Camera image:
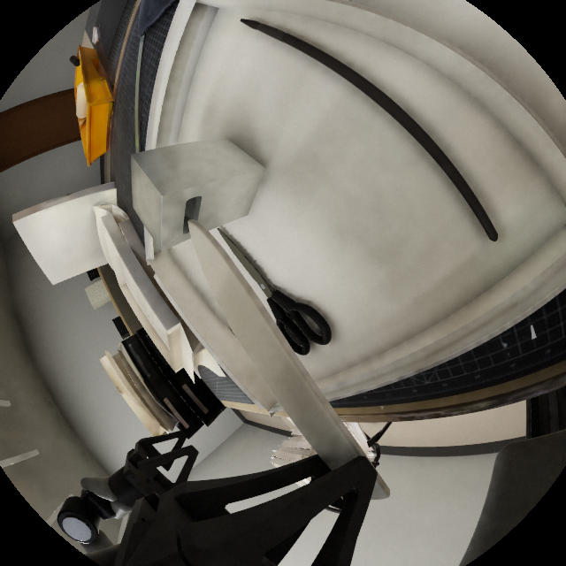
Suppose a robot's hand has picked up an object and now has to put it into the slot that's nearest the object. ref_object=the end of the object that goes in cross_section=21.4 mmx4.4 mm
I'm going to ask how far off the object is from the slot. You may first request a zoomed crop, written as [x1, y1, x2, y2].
[120, 200, 290, 370]
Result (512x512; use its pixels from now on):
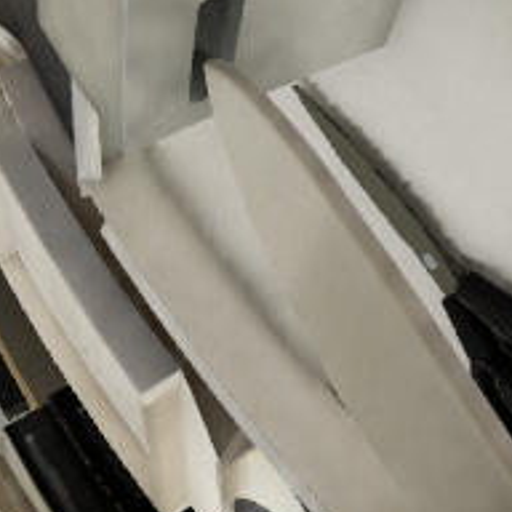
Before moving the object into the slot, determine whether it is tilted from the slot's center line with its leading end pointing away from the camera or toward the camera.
away
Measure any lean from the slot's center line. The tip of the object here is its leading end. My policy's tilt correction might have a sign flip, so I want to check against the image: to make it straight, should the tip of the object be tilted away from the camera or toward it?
The tip should be tilted toward the camera.
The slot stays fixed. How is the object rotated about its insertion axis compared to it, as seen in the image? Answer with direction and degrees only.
clockwise 15 degrees
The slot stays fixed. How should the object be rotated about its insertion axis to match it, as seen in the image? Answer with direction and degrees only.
counterclockwise 15 degrees
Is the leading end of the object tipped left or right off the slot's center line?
right
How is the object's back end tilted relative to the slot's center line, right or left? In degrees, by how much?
left, 10°
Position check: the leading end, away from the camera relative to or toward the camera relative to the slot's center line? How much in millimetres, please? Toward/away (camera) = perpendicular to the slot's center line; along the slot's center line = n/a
toward, 2.0 mm
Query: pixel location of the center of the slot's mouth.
x=215, y=48
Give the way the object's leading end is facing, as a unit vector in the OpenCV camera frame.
[-0.54, -0.81, 0.21]
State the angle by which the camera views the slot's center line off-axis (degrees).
53°
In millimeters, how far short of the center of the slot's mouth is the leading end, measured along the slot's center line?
3.1 mm
